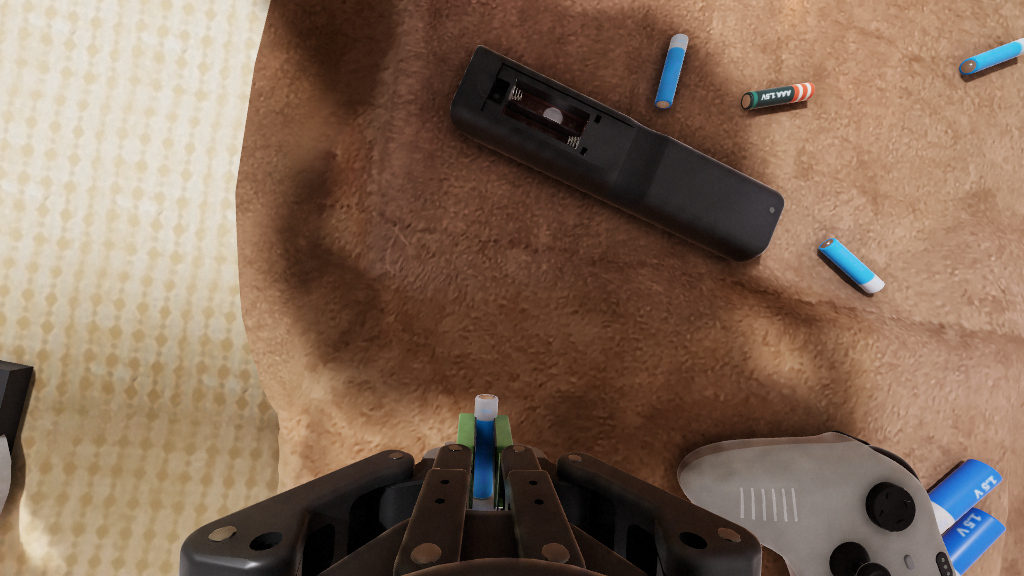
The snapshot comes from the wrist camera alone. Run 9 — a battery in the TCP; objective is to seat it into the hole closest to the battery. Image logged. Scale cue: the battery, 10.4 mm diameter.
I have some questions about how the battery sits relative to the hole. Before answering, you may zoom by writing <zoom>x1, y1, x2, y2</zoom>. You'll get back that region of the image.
<zoom>430, 410, 550, 530</zoom>
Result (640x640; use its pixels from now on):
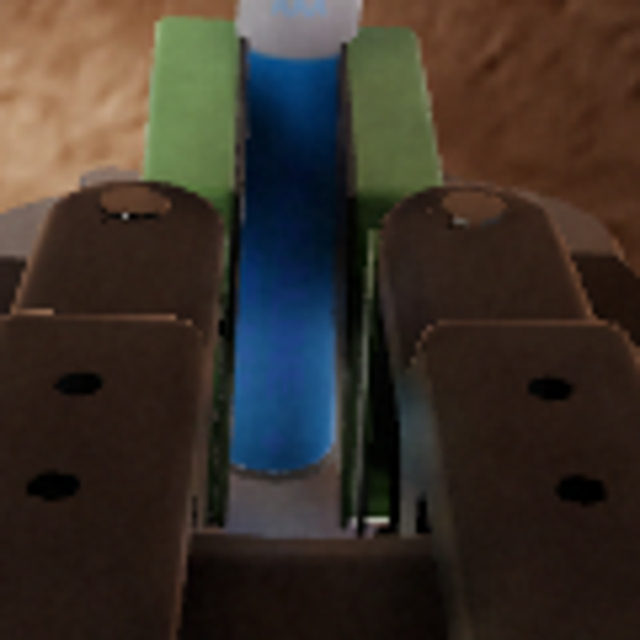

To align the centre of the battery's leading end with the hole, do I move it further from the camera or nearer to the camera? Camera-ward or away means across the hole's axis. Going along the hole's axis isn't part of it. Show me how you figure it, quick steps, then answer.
Leading end at [272, 454], hole at [273, 446]
Gap along the axis ≈ 1.0 mm
Pushed straight in, it lands at [271, 466]
Its miss has a component of 19.6 px nearer to the camera
Scale that way ≈ 6.37 px/mm
Offset = 19.6 / 6.37 = 3.1 mm
Final answer: Further

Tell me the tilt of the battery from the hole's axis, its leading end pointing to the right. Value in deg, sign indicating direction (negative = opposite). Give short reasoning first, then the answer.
Leading end at [272, 454]
30 mm back along its center line: [293, 99]
If it were straight, that would be at [300, 100]
The difference has a component of 6.5 px to the left
At about 11.78 px/mm, that's 6.5 / 11.78 = 0.6 mm
Its back end leans asin(0.6 / 30) = 1° that way, so its leading end points to the right
Final answer: 1

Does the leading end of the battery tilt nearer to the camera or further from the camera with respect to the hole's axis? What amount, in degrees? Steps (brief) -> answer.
If it were straight, the battery would be seen about 62° from end-on
It's seen about 62° from end-on
Its back end leans 62 - 62 = 0°
Final answer: 0 deg
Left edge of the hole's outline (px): [208, 443]
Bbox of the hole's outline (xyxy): [208, 413, 337, 482]
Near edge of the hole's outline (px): [270, 482]
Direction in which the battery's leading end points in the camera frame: [-0.06, 1.00, -0.02]
